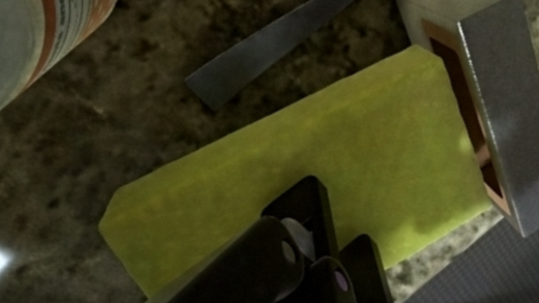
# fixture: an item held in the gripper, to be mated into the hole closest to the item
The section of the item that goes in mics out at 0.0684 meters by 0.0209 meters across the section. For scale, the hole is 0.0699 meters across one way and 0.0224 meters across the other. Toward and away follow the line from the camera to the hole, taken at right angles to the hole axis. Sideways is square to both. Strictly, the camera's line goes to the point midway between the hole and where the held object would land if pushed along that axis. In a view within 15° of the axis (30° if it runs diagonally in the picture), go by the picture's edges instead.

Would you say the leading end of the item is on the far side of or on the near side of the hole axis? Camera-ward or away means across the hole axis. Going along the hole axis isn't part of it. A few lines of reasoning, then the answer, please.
Leading end at (457, 125), hole at (467, 120)
Gap along the axis ≈ 5.5 mm
Pushed straight in, it lands at (469, 118)
Its miss has a component of 3.0 px to the near side
Scale that way ≈ 0.77 px/mm
Offset = 3.0 / 0.77 = 3.9 mm
Answer: near side

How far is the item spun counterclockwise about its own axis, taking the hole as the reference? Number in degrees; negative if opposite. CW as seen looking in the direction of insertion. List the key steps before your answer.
Across its leading end, its midline runs from (430, 48) to (481, 192)
Matched to the hole, that would run from (432, 49) to (479, 190)
So it's rolled about 3° counterclockwise
Answer: 3

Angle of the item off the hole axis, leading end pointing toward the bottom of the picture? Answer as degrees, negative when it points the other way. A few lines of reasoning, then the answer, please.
Leading end at (457, 125)
50 mm back along its center line: (340, 189)
If it were straight, that would be at (340, 189)
The difference has a component of 0.6 px toward the top of the picture
At about 2.87 px/mm, that's 0.6 / 2.87 = 0.2 mm
Its rear end leans asin(0.2 / 50) = 0° that way
Answer: 0
